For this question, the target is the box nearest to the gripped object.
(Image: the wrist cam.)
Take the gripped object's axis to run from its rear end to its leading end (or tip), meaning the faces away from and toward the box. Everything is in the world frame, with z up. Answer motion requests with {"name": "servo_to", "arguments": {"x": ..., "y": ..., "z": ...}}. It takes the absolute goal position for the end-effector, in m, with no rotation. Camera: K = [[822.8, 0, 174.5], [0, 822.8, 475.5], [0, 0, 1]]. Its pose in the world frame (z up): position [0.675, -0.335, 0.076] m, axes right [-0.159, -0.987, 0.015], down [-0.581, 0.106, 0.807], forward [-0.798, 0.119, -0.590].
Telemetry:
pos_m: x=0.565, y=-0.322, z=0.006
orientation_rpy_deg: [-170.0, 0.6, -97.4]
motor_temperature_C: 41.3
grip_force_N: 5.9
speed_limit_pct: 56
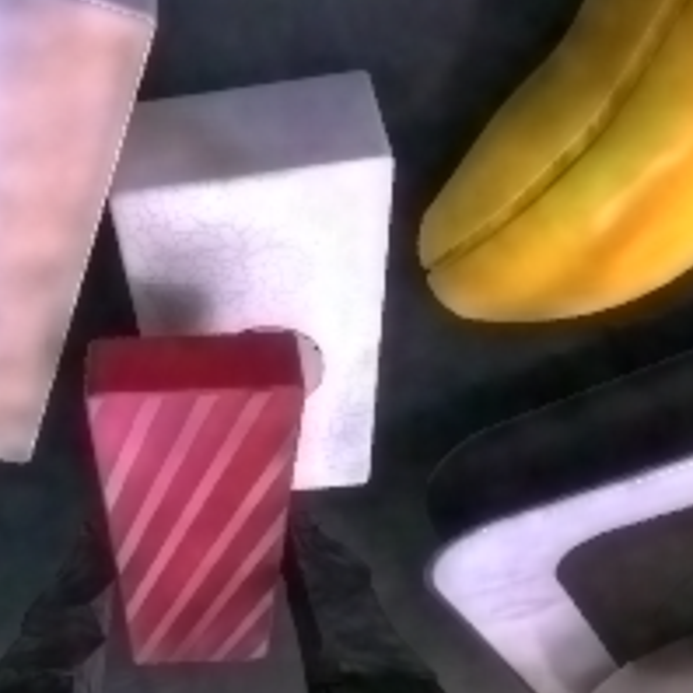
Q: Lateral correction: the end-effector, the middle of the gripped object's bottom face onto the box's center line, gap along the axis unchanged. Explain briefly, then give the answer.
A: Now at x=0.565, y=-0.322, z=0.006
Move by x=0.009, y=-0.012, z=0.000
x: 0.565 + 0.009 = 0.574
y: -0.322 - 0.012 = -0.334
z: 0.006 + 0.000 = 0.006
Final answer: {"name": "servo_to", "arguments": {"x": 0.574, "y": -0.334, "z": 0.006}}
